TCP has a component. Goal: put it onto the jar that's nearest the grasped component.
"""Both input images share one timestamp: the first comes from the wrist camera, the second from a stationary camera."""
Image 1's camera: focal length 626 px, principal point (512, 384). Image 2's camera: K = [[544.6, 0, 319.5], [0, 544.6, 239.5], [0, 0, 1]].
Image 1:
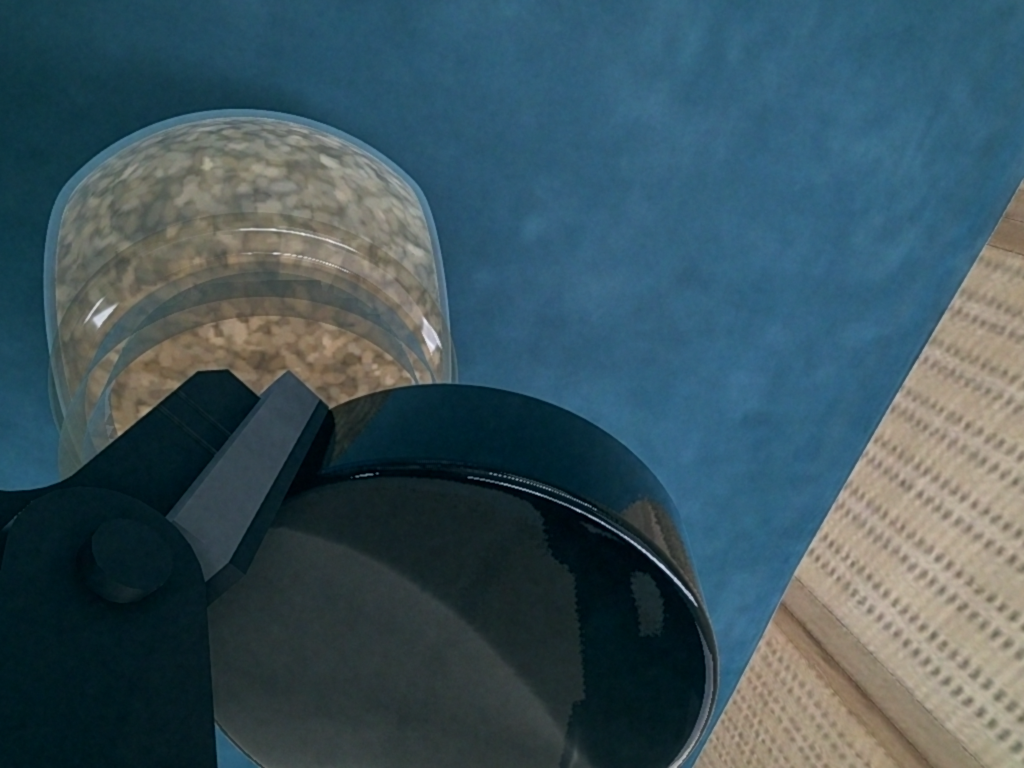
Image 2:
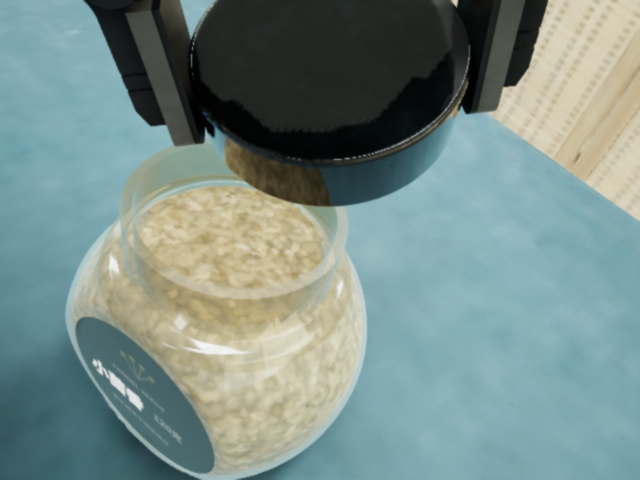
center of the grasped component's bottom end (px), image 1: (463, 578)
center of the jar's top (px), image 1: (275, 468)
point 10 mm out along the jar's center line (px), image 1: (276, 505)
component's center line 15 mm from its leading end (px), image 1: (448, 664)
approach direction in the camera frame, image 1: [-0.32, -0.47, 0.82]
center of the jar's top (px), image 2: (239, 207)
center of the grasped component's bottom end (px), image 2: (329, 98)
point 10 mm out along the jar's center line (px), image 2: (243, 180)
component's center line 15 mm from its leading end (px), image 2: (328, 56)
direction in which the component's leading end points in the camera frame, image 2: [0.04, 0.43, 0.90]
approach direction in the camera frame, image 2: [-0.21, 0.67, 0.71]
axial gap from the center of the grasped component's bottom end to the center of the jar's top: 2.7 cm
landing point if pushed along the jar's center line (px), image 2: (309, 176)
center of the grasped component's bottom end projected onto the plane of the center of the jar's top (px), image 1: (426, 470)
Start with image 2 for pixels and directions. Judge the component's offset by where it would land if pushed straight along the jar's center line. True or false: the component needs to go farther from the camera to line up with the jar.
False
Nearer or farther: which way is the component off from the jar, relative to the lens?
Farther
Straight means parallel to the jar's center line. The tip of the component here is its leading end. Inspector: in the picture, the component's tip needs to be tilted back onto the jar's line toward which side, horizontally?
Left
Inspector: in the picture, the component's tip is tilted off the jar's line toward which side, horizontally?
Right
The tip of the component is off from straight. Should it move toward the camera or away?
toward
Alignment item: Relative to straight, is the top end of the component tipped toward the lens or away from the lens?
The top end is tipped 19° toward the lens.
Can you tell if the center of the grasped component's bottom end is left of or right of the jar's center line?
right
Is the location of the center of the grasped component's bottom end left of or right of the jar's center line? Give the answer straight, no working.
right
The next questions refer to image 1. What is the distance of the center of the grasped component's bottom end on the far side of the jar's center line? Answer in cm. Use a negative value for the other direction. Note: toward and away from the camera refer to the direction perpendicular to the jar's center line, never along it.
0.7
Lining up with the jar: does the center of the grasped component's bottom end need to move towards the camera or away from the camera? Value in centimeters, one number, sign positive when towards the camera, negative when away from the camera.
0.7
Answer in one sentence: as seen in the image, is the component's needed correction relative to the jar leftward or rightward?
Its needed correction is leftward.
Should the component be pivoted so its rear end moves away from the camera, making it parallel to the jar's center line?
yes
